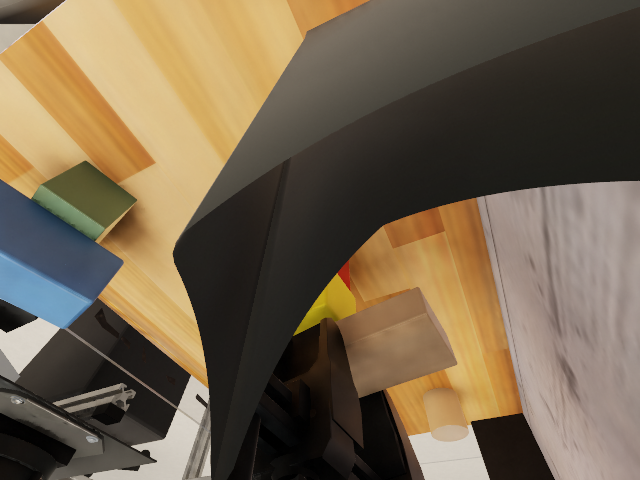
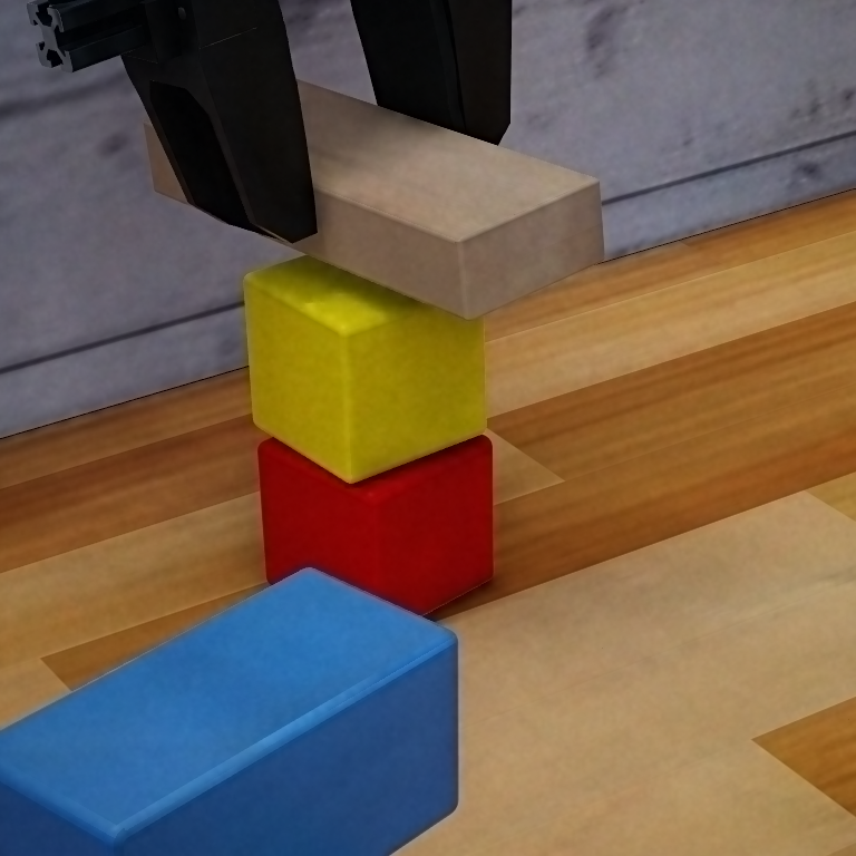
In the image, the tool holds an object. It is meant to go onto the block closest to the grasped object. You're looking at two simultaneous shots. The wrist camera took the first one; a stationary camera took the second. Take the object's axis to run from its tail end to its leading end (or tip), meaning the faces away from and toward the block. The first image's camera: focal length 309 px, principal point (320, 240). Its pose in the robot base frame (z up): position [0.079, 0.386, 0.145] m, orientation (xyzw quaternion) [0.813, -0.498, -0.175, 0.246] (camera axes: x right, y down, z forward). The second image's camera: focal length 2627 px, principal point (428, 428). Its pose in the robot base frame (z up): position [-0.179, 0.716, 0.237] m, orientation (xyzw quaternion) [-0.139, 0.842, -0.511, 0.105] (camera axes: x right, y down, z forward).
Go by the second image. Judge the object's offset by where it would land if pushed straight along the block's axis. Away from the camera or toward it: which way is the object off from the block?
away
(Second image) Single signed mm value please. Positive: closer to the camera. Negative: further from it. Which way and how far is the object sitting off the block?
-9
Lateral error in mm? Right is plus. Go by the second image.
1 mm
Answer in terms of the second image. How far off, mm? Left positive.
-1 mm
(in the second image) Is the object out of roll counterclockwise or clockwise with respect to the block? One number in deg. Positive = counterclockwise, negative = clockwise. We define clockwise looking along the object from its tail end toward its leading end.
0.9
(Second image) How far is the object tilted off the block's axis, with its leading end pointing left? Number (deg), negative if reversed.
-5.0
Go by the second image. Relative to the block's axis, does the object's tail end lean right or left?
Left
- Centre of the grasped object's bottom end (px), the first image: (332, 351)
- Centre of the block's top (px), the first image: (313, 336)
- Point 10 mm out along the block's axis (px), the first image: (311, 356)
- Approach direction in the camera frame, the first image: [0.04, -0.57, 0.82]
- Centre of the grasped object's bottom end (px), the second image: (367, 225)
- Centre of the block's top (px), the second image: (362, 276)
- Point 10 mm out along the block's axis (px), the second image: (359, 220)
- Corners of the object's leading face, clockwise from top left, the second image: (152, 193), (283, 142), (608, 260), (468, 324)
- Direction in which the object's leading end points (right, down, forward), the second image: [0.12, 0.88, 0.45]
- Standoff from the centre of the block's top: 6 mm
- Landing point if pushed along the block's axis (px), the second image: (369, 255)
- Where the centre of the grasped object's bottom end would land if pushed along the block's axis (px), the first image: (332, 340)
